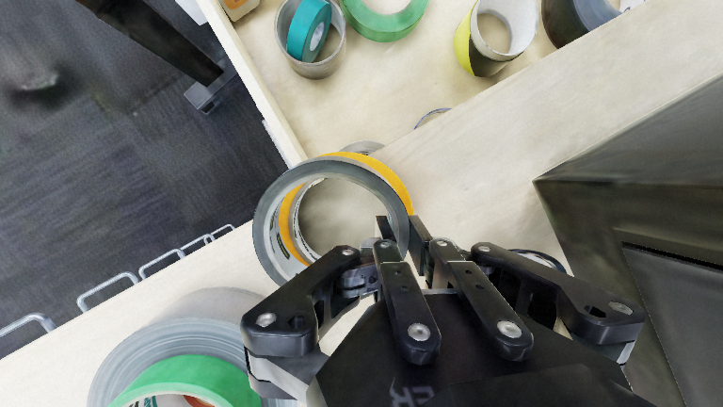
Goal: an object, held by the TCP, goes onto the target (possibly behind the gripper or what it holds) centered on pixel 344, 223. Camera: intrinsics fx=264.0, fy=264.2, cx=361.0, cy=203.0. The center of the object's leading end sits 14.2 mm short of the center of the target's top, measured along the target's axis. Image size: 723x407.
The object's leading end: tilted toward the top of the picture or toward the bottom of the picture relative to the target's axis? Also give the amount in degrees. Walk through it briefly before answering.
Leading end at (334, 224)
20 mm back along its center line: (332, 236)
If it were straight, that would be at (333, 230)
The difference has a component of 5.7 px toward the bottom of the picture
At about 1.59 px/mm, that's 5.7 / 1.59 = 3.6 mm
Its rear end leans asin(3.6 / 20) = 10° that way, so its leading end points toward the top of the picture
Answer: 10° up
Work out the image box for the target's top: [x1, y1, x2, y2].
[271, 151, 414, 291]
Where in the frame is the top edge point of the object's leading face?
(332, 154)
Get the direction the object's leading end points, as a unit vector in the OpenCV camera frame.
[-0.06, -0.29, 0.95]
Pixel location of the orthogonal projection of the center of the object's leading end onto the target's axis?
(344, 227)
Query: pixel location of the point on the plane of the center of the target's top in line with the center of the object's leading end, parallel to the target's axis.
(334, 220)
